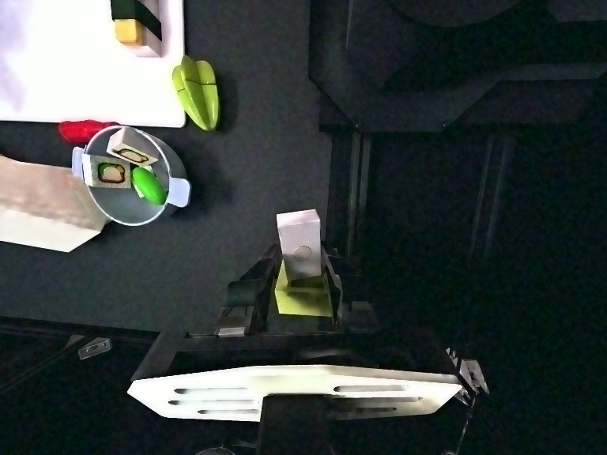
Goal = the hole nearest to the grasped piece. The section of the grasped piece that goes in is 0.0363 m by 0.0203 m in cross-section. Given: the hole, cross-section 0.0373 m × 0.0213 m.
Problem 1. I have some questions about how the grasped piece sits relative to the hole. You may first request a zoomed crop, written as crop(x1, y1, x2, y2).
crop(250, 200, 360, 310)
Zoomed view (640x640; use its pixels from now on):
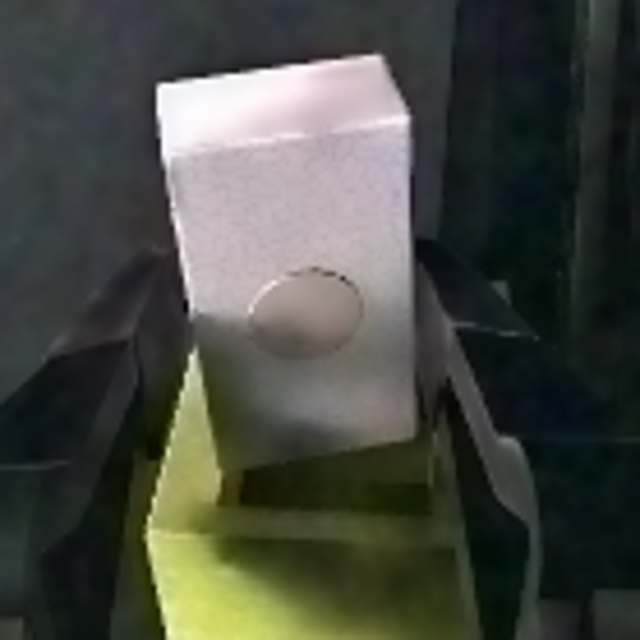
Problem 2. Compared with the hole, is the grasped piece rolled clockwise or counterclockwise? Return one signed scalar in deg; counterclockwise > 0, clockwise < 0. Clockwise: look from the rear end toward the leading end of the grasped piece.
15
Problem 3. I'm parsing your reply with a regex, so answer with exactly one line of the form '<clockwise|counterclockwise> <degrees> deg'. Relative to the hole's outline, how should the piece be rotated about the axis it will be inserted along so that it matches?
clockwise 15 deg
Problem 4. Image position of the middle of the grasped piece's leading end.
[310, 416]
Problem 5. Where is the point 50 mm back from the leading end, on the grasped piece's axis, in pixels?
[289, 202]
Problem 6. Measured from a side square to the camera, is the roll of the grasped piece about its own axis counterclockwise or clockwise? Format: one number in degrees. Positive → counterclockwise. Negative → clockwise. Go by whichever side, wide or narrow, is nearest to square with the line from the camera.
5
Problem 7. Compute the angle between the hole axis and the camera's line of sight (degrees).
40°
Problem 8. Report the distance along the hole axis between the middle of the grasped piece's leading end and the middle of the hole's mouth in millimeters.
1.4 mm
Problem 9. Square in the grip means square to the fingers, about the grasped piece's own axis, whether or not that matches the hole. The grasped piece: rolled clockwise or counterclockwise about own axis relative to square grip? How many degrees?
Counterclockwise, 9°
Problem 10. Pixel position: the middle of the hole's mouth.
[328, 462]
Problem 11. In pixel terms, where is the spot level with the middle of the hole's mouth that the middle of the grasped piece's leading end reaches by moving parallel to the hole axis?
[310, 421]
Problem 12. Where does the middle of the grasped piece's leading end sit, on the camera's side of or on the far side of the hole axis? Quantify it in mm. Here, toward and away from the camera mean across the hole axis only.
Far side, 10.0 mm
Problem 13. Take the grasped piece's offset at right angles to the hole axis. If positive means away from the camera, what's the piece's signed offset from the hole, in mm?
+10.0 mm
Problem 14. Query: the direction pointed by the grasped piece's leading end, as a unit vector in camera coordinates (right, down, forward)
[0.07, 0.82, 0.57]
